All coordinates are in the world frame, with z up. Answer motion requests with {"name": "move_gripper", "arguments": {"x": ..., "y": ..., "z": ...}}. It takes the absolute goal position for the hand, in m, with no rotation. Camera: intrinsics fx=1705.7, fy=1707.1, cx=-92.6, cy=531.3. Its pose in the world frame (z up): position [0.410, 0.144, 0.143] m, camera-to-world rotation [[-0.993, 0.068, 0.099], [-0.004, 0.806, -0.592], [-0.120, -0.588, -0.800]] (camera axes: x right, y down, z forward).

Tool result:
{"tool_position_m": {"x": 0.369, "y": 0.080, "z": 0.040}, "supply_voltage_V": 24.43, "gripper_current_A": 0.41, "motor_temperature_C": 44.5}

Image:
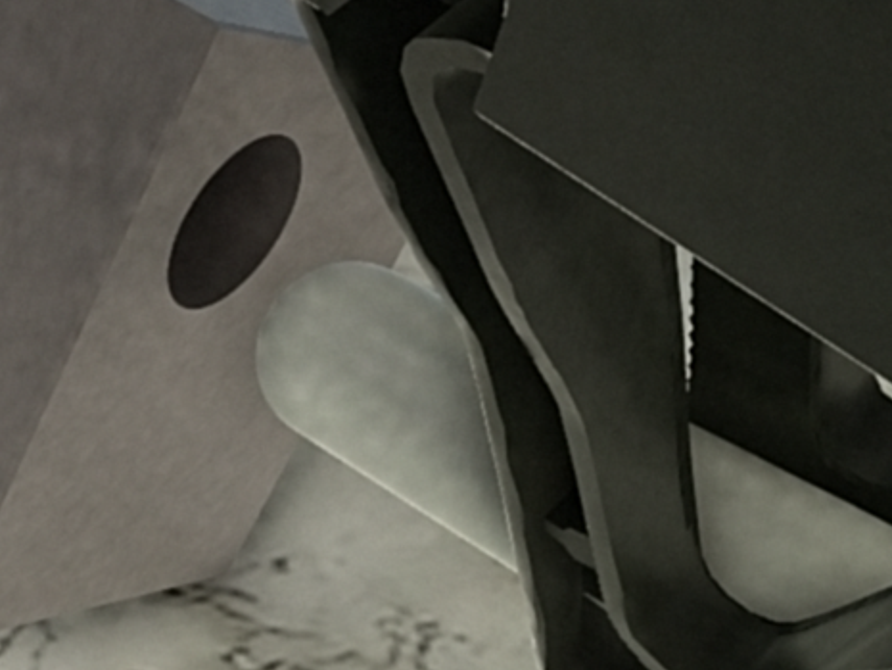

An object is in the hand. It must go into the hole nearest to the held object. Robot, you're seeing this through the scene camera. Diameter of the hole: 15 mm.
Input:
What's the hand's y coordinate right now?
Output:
0.080 m
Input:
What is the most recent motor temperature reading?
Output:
44.5 C
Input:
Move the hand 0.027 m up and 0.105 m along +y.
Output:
{"name": "move_gripper", "arguments": {"x": 0.369, "y": 0.185, "z": 0.067}}
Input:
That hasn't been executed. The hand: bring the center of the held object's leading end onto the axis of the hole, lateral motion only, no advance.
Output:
{"name": "move_gripper", "arguments": {"x": 0.367, "y": 0.079, "z": 0.044}}
